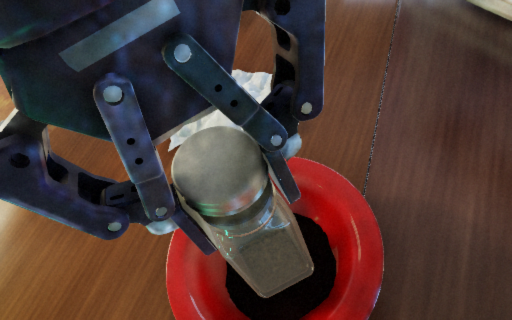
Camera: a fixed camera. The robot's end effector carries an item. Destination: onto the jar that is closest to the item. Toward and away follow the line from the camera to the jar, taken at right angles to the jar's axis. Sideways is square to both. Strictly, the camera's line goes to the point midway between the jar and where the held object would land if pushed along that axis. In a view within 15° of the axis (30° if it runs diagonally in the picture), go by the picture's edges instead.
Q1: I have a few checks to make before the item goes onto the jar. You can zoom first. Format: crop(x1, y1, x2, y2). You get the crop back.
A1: crop(160, 120, 300, 260)
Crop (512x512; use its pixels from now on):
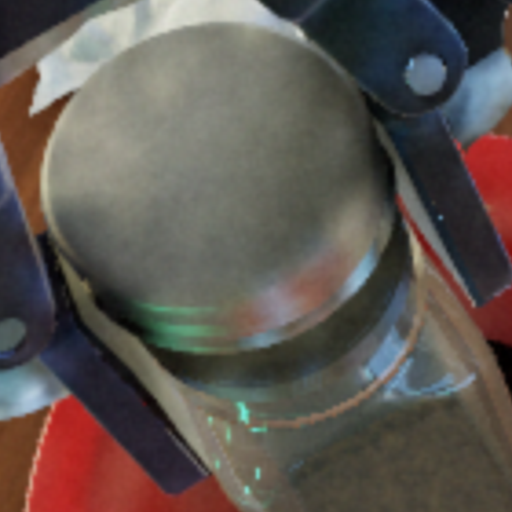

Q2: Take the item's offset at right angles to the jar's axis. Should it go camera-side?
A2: Yes.

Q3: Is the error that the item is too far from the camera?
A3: Yes

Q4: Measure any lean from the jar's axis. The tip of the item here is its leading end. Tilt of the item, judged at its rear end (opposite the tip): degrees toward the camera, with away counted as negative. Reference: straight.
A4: 4°

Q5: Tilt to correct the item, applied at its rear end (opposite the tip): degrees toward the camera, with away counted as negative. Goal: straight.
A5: -4°
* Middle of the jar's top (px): (256, 250)
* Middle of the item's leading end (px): (227, 200)
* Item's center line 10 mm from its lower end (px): (203, 164)
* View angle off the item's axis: 34°
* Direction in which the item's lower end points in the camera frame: [0.24, 0.50, 0.83]

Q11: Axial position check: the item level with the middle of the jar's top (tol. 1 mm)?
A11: No
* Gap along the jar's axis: 8.6 mm
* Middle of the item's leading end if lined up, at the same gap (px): (235, 219)
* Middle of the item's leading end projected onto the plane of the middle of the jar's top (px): (248, 231)
